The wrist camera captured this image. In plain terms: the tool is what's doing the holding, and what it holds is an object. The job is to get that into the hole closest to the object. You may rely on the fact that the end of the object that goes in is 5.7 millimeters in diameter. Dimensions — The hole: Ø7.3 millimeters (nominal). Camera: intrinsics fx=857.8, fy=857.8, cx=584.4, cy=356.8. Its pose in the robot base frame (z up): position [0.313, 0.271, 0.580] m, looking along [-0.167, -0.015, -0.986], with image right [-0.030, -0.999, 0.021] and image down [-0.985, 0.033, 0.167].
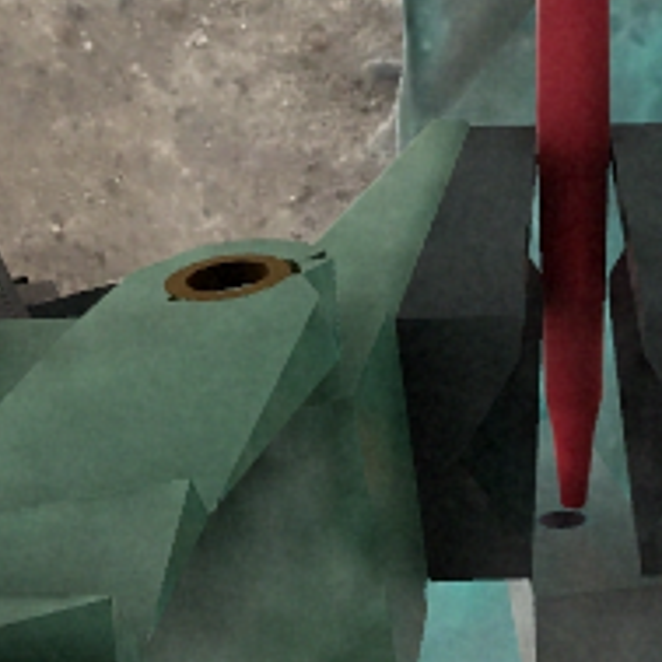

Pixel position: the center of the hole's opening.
(562, 519)

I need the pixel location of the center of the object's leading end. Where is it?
(573, 500)

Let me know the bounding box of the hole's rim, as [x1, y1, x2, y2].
[537, 510, 587, 528]

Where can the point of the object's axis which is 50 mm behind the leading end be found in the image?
(572, 152)

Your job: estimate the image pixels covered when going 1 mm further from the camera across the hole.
2.4

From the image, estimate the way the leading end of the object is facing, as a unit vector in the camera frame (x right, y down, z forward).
[0.00, 0.85, 0.53]

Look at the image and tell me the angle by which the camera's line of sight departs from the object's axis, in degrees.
48.8 degrees

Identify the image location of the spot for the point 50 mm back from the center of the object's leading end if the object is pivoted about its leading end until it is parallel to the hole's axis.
(561, 133)

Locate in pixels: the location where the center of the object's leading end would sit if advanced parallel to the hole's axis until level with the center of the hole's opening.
(574, 532)

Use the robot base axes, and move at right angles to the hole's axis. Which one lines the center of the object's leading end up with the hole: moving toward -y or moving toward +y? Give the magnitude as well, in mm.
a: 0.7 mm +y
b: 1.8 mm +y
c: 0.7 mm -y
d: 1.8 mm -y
b

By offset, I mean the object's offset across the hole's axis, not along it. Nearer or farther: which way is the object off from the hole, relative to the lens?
Nearer

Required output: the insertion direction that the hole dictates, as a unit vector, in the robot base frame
[-1.00, 0.00, 0.00]

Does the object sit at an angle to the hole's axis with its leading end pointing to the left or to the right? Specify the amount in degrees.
Left, 1.1 degrees

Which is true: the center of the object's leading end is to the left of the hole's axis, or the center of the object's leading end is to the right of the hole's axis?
Right

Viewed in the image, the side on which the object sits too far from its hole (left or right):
Right

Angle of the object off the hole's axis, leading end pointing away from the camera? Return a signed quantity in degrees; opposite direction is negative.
22.2

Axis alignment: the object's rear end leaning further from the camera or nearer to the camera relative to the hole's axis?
Nearer

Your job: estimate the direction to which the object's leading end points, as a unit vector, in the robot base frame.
[-0.93, 0.02, -0.38]

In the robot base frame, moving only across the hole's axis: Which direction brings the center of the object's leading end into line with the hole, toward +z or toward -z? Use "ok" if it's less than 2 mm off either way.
-z

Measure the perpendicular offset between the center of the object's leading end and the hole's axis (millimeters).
5.7 mm
